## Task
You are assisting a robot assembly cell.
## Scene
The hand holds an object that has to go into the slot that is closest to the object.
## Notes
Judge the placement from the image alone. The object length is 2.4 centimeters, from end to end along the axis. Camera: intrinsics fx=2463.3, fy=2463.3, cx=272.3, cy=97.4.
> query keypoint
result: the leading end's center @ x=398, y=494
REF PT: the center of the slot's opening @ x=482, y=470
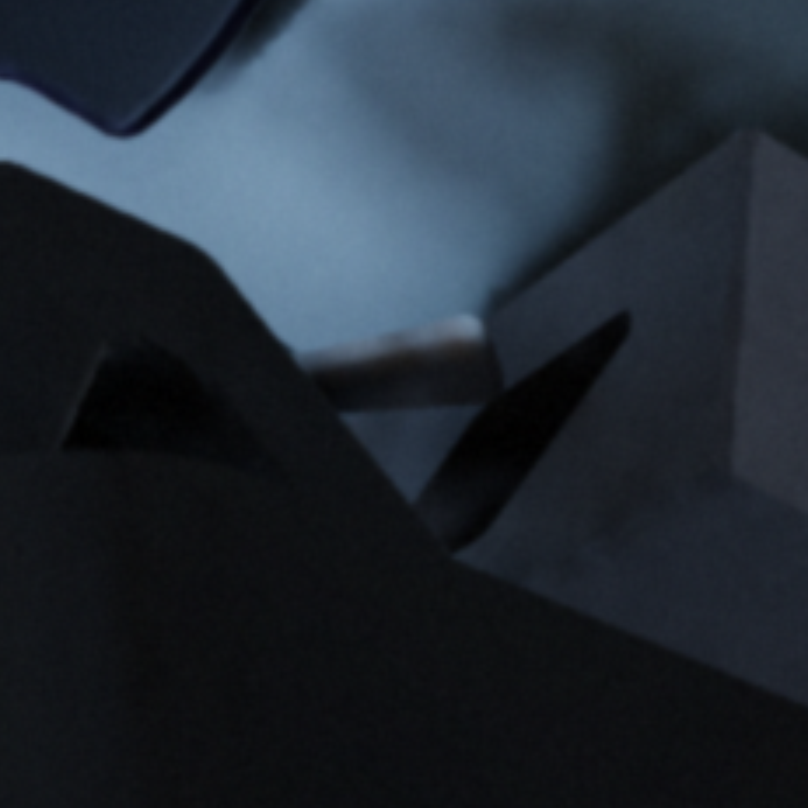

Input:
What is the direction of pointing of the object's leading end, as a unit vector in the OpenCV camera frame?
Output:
[0.83, 0.49, 0.26]
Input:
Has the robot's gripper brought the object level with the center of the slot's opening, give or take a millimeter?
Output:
Yes
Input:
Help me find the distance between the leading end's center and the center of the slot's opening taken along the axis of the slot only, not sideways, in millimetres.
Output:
0.7 mm
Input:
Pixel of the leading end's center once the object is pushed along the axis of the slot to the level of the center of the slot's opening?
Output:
x=409, y=499
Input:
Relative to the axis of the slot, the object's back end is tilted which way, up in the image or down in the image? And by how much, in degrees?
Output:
Up, 2 degrees
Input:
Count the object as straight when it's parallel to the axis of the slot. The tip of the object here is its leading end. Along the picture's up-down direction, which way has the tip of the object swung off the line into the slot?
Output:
Downward
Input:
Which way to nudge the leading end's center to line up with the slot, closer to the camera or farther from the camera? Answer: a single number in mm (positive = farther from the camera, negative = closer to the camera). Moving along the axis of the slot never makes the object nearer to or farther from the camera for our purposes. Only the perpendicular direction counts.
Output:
-6.7
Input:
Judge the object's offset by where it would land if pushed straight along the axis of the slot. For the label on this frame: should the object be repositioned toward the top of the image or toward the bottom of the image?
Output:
Top
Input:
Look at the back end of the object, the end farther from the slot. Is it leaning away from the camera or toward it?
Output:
Away
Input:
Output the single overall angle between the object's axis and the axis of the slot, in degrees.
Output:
3 degrees
